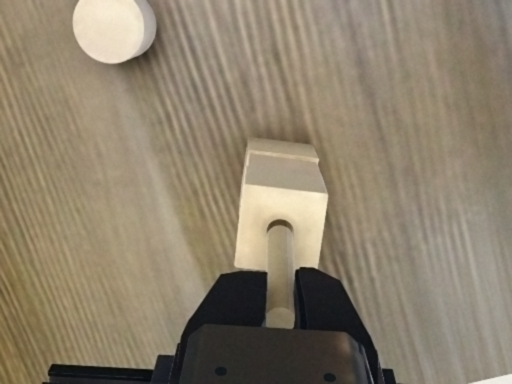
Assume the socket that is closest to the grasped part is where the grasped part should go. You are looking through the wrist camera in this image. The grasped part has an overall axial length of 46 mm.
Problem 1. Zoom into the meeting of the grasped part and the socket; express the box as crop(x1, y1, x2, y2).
crop(240, 190, 340, 290)
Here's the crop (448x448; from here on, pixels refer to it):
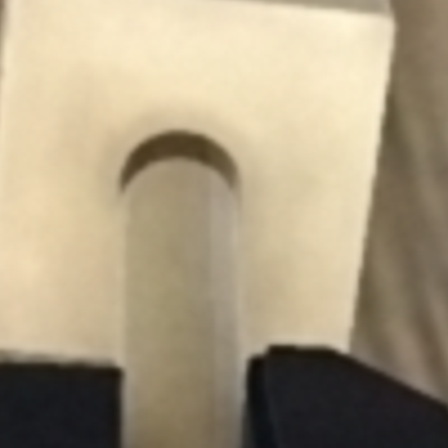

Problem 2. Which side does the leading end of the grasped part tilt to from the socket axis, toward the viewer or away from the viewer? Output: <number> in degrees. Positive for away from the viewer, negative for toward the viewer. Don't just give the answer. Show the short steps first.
Leading end at (177, 206)
30 mm back along its center line: (179, 431)
If it were straight, that would be at (194, 372)
The difference has a component of 59.0 px away from the viewer
At about 14.22 px/mm, that's 59.0 / 14.22 = 4.1 mm
Its tail end leans asin(4.1 / 30) = 8° that way, so its leading end points toward the viewer
Final answer: -8

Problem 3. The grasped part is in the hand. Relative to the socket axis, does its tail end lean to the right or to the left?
Left

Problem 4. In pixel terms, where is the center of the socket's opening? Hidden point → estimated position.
(179, 190)

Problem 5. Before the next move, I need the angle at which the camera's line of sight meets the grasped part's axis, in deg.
29

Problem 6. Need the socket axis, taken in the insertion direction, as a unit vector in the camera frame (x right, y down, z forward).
[0.00, -0.29, 0.96]

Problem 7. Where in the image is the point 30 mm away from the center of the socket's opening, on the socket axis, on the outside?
(195, 349)

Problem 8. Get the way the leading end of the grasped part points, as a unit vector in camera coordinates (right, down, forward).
[0.03, -0.42, 0.91]

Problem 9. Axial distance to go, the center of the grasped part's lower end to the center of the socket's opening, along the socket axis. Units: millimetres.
4.2 mm

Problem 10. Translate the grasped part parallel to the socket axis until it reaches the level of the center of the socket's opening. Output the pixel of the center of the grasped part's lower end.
(176, 186)

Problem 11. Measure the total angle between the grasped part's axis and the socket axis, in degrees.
8
